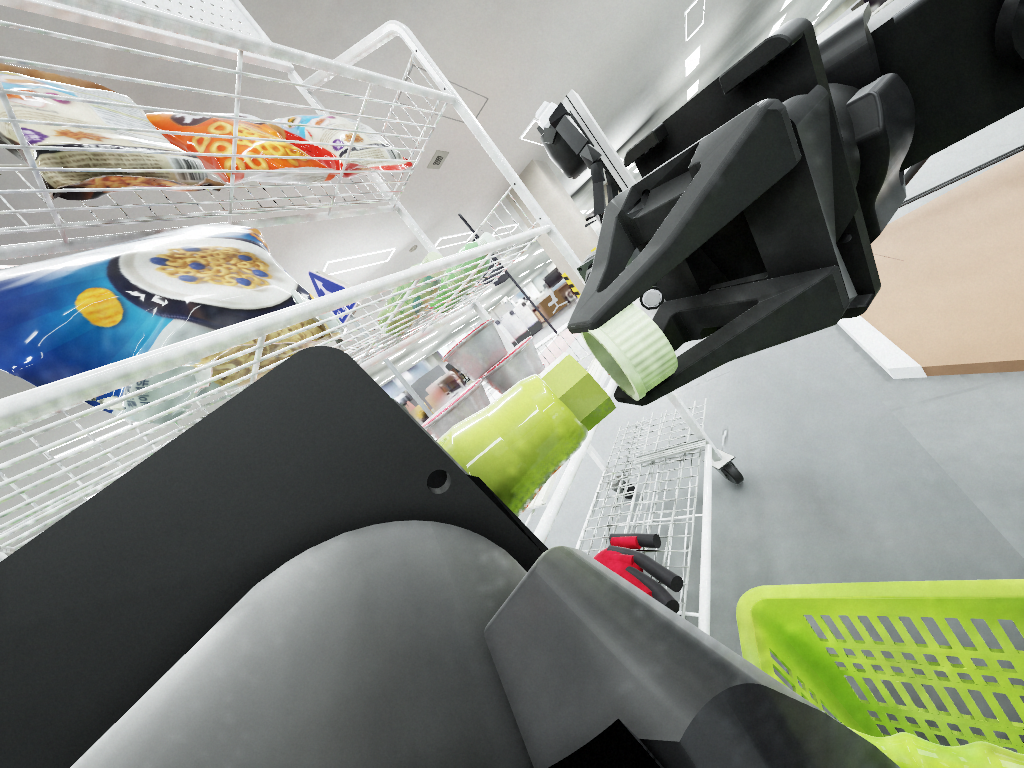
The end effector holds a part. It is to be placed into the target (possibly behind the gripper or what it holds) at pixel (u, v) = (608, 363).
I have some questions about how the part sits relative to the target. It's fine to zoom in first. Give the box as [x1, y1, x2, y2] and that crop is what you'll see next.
[370, 240, 670, 540]
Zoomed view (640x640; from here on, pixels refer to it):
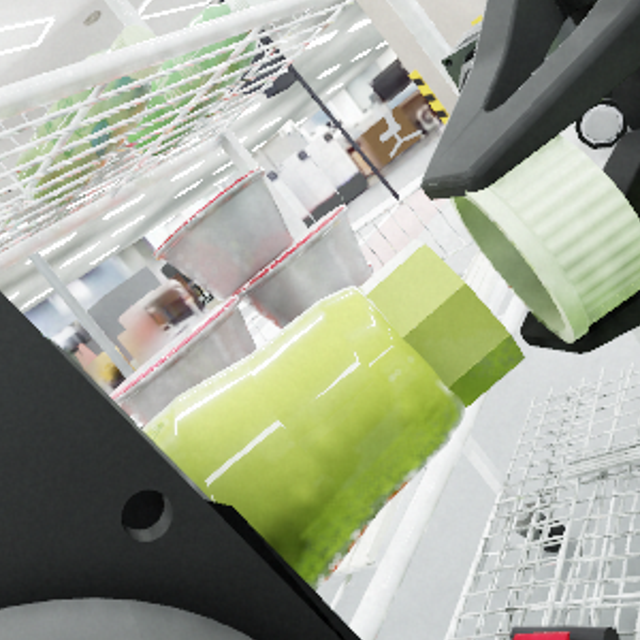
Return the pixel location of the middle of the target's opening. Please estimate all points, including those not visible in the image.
(508, 263)
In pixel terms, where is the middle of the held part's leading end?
(468, 296)
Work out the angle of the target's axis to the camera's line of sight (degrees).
81°
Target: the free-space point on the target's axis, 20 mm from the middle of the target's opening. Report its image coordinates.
(409, 337)
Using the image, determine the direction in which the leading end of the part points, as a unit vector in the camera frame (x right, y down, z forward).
[0.74, -0.67, -0.10]
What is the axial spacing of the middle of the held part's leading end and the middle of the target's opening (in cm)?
0.82 cm
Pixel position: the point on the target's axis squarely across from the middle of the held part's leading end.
(467, 294)
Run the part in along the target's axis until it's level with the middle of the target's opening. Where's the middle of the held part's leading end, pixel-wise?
(509, 265)
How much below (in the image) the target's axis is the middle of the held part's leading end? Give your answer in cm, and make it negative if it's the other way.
0.04
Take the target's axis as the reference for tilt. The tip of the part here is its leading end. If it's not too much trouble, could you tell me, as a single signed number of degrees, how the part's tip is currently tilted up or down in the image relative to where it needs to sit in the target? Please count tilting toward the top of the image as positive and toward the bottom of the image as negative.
+4°
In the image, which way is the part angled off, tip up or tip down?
Tip up
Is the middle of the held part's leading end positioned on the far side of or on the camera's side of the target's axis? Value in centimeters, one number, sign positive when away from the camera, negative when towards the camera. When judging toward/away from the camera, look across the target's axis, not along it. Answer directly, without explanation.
0.12
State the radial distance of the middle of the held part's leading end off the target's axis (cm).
0.13 cm
